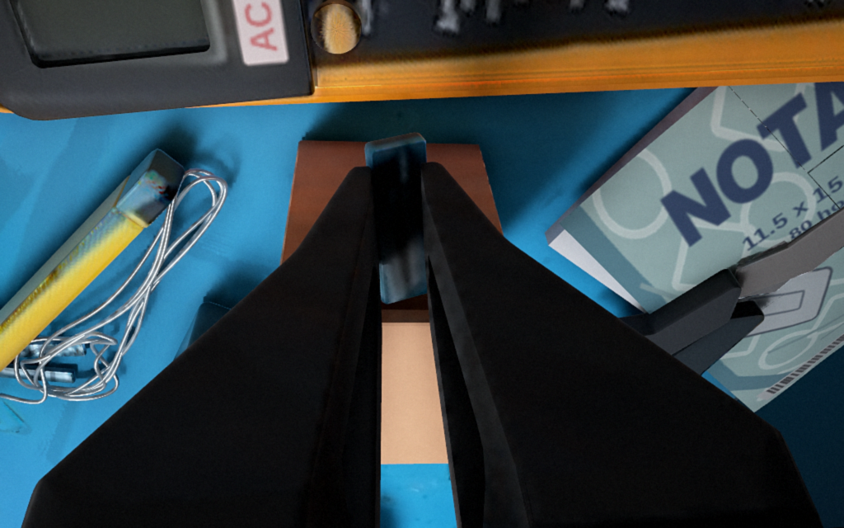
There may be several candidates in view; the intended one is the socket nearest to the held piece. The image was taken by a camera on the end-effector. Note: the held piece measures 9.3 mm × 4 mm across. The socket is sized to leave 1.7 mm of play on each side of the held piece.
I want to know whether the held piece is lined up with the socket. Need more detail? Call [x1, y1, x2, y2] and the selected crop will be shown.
[250, 40, 550, 340]
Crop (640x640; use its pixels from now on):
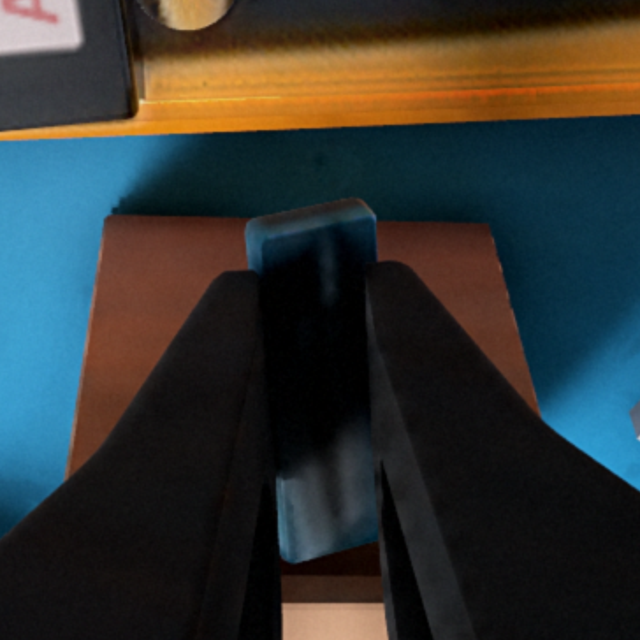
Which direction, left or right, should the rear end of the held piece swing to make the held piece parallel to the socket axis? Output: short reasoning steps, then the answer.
Leading end at [331, 542]
20 mm back along its center line: [317, 326]
If it were straight, that would be at [343, 328]
The difference has a component of 25.6 px left
At about 13.52 px/mm, that's 25.6 / 13.52 = 1.9 mm
Its rear end leans asin(1.9 / 20) = 5° that way, so its leading end points right
So: right
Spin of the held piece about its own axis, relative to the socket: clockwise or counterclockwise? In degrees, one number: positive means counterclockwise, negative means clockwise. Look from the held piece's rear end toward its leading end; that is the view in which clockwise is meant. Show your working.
Across its leading end, its midline runs from [277, 557] to [384, 528]
Matched to the socket, that would run from [274, 546] to [388, 538]
So it's rolled about 18° counterclockwise
So: +18
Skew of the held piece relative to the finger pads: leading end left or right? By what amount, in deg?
0 degrees
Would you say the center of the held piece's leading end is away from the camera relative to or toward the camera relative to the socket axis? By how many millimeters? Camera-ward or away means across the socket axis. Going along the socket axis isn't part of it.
toward, 3.0 mm
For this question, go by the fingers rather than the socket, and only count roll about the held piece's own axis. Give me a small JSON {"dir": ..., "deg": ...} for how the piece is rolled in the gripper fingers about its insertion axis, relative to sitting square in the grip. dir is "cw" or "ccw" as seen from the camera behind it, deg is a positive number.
{"dir": "ccw", "deg": 19}
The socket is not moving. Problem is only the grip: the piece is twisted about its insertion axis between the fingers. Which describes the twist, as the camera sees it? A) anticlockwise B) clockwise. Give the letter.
A
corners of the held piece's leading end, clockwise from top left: [269, 543], [375, 515], [393, 541], [285, 571]
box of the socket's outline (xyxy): [258, 520, 412, 576]
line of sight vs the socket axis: 52 degrees
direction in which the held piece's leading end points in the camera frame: [0.04, 0.82, 0.57]
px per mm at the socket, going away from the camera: 7.3
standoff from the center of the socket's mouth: 2.9 mm
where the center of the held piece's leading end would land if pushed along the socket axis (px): [330, 570]
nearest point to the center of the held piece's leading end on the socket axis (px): [336, 520]
